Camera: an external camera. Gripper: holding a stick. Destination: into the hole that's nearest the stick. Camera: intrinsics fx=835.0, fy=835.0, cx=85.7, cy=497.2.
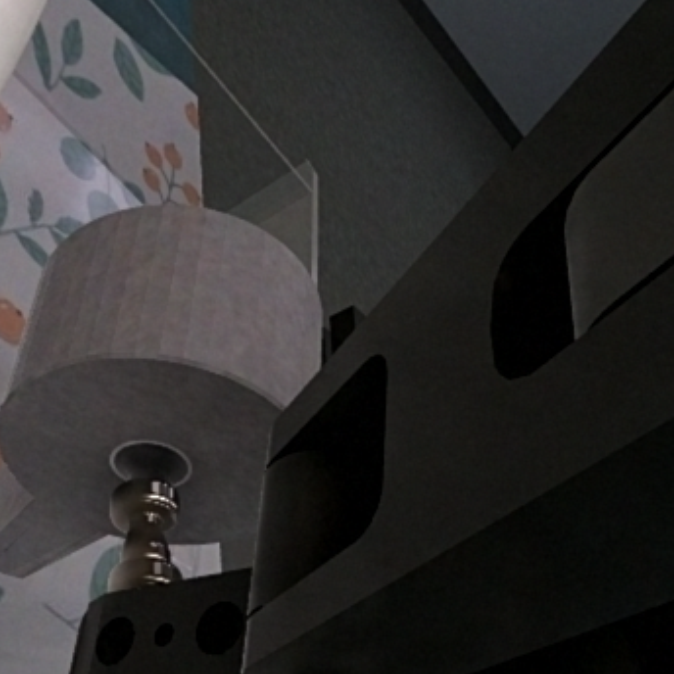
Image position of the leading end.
[144, 494]

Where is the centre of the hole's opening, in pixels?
[150, 465]

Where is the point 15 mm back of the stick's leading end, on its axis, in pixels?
[145, 568]

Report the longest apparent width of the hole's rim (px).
75 px

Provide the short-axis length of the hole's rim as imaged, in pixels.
42 px

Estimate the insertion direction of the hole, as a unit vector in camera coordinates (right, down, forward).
[0.18, -0.83, 0.53]

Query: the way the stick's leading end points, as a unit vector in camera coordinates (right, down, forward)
[0.04, -0.80, 0.60]

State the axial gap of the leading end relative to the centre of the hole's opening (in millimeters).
3.2 mm

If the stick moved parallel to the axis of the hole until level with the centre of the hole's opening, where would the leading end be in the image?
[147, 479]

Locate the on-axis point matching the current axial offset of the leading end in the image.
[148, 481]

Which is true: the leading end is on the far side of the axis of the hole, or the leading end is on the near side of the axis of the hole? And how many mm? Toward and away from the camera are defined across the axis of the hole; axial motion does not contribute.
Far side, 4.2 mm

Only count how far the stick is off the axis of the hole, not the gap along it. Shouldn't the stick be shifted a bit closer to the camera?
Yes

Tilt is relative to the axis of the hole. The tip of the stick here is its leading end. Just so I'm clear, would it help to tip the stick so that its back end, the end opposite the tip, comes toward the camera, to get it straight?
No

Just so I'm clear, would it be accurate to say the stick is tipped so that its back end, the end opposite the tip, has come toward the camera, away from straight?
Yes

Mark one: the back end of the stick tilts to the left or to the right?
right

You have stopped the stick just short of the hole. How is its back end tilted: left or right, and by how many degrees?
Right, 8°
